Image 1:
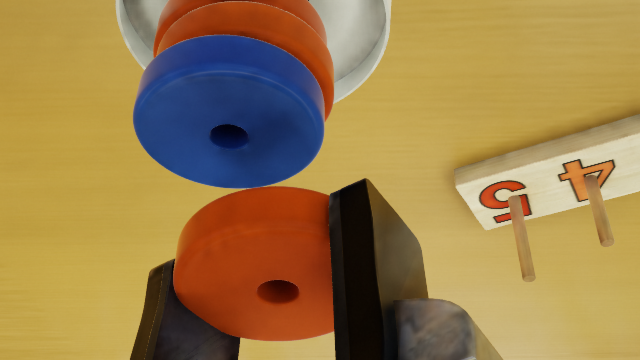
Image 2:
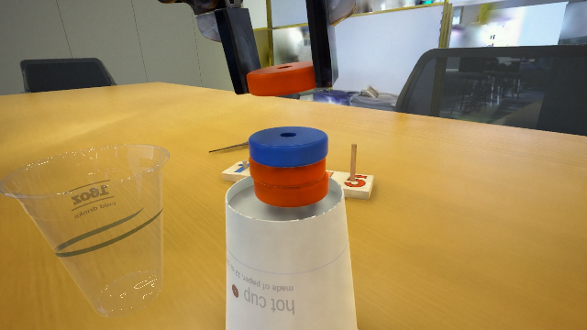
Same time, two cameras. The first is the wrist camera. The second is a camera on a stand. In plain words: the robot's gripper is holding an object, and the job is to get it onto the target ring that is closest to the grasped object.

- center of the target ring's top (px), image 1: (229, 137)
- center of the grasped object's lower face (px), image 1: (278, 248)
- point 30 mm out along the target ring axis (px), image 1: (215, 274)
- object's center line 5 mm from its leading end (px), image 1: (278, 270)
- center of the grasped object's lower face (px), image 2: (287, 88)
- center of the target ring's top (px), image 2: (288, 134)
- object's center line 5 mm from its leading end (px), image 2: (286, 77)
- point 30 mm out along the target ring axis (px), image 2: (285, 67)
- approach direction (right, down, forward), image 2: [0.03, 0.94, 0.35]
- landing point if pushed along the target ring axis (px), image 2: (289, 127)
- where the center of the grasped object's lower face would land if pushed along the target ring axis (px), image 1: (282, 165)
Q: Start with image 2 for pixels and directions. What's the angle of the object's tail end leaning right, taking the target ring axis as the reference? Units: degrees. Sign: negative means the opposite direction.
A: -7
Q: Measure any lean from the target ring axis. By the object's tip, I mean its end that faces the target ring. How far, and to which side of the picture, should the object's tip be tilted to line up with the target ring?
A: 7° to the left
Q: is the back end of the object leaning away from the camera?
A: no
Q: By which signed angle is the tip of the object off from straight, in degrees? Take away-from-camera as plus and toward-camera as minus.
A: +3°
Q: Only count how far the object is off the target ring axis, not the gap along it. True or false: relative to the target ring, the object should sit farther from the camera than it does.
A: False
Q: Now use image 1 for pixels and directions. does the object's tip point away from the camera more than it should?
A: yes
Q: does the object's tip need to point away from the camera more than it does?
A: no
